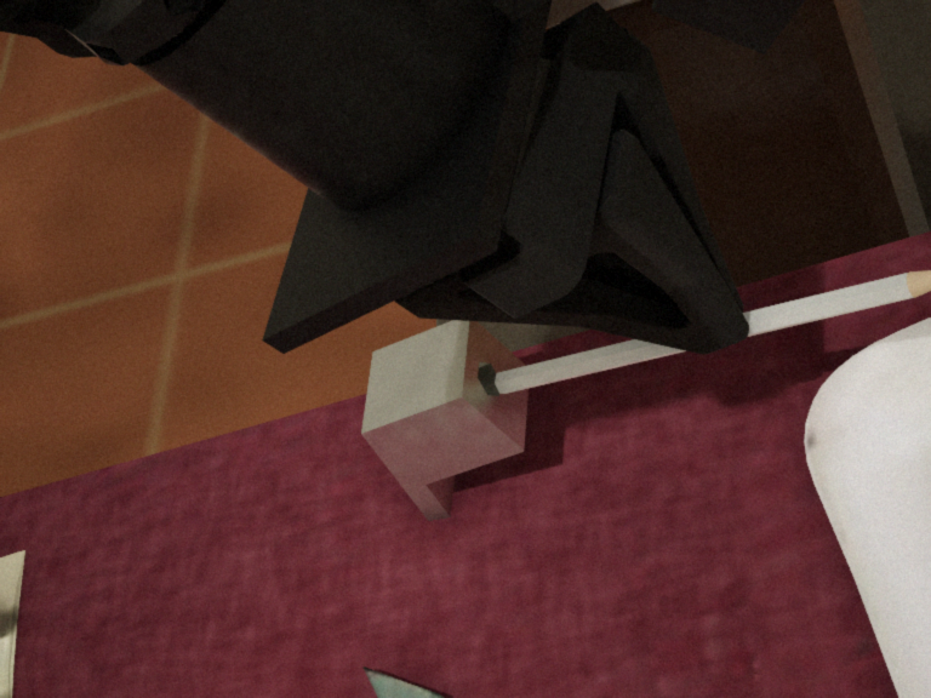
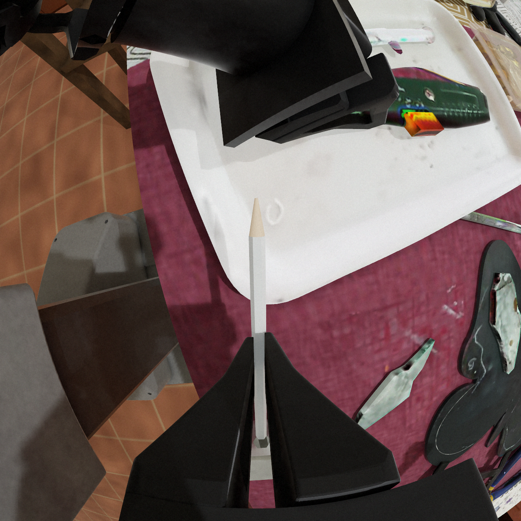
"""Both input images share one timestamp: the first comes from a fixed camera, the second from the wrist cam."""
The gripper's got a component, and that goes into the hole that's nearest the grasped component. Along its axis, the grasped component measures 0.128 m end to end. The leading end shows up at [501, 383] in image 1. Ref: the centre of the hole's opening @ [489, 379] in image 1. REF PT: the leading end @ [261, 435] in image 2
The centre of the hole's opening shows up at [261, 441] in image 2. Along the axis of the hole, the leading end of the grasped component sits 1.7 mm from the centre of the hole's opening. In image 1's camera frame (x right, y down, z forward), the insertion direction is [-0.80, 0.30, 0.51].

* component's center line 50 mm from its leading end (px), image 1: [666, 343]
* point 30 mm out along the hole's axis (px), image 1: [585, 343]
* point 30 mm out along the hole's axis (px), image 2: [254, 409]
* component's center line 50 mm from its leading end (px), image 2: [259, 373]
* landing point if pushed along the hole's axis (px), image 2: [261, 437]
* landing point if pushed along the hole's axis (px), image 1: [496, 385]
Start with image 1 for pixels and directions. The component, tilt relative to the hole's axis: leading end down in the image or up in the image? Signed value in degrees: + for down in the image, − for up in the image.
-5.4
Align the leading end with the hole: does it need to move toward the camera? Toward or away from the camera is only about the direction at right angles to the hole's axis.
yes
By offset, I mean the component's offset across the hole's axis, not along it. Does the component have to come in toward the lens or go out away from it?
in
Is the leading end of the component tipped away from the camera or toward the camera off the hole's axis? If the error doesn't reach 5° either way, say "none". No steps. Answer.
none
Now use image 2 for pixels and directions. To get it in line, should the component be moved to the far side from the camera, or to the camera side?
To the camera side, 3 mm.
